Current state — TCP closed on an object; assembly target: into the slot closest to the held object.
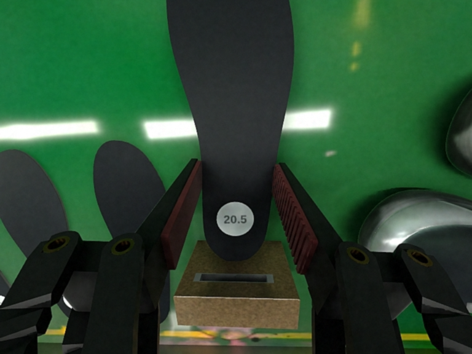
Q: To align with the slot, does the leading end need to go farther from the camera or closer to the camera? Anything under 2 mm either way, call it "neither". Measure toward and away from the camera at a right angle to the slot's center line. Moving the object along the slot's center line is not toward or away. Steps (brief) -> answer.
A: Leading end at (236, 259), slot at (233, 277)
Gap along the axis ≈ 3.6 mm
Pushed straight in, it lands at (236, 262)
Its miss has a component of 14.7 px farther from the camera
Scale that way ≈ 0.94 px/mm
Offset = 14.7 / 0.94 = 15.6 mm
Final answer: Closer
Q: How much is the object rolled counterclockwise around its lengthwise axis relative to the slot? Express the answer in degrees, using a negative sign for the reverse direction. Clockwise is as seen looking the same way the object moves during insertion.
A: 3
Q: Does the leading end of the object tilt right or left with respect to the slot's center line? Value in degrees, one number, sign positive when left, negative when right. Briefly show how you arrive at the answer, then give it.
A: Leading end at (236, 259)
50 mm back along its center line: (233, 206)
If it were straight, that would be at (234, 206)
The difference has a component of 0.8 px left
At about 1.26 px/mm, that's 0.8 / 1.26 = 0.6 mm
Its rear end leans asin(0.6 / 50) = 1° that way, so its leading end points right
Final answer: -1
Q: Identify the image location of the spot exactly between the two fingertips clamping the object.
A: (237, 174)
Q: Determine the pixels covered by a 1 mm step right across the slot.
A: 1.3
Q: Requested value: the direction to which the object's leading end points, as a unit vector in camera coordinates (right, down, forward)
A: [0.04, 0.96, 0.27]
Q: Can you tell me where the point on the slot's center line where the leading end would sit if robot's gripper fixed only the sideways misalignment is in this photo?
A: (233, 274)
